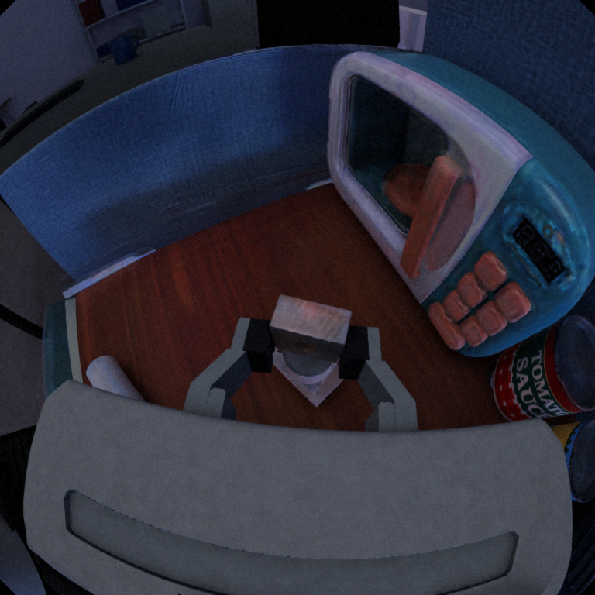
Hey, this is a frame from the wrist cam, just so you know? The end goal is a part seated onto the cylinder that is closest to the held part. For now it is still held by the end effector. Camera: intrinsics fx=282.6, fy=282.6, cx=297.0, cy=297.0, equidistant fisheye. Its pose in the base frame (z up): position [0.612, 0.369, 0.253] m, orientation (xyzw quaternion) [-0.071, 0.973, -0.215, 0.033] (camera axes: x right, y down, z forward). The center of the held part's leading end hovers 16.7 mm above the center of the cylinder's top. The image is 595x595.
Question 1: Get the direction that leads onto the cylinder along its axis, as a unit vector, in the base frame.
[0.00, 0.00, -1.00]

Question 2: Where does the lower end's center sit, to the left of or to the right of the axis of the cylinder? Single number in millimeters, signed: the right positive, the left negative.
0

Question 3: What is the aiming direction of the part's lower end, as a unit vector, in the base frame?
[0.01, 0.04, -1.00]
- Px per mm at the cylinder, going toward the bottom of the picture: 1.8
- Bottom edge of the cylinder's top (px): (309, 377)
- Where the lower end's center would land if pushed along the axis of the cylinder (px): (309, 350)

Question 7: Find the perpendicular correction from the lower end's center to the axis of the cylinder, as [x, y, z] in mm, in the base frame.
[0.1, -0.5, 0.0]
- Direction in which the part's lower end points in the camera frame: [0.02, 0.46, 0.89]

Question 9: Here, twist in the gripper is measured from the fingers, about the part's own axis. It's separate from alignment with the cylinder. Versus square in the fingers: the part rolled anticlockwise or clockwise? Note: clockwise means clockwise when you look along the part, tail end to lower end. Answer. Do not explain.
Clockwise
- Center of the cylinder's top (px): (309, 350)

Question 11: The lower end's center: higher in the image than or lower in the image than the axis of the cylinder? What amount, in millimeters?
0 mm
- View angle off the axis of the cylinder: 14.4 deg

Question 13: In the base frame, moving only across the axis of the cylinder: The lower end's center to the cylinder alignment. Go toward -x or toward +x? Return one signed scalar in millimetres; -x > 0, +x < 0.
0
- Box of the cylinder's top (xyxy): [282, 324, 336, 377]
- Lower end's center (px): (309, 342)
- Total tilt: 2.5 deg
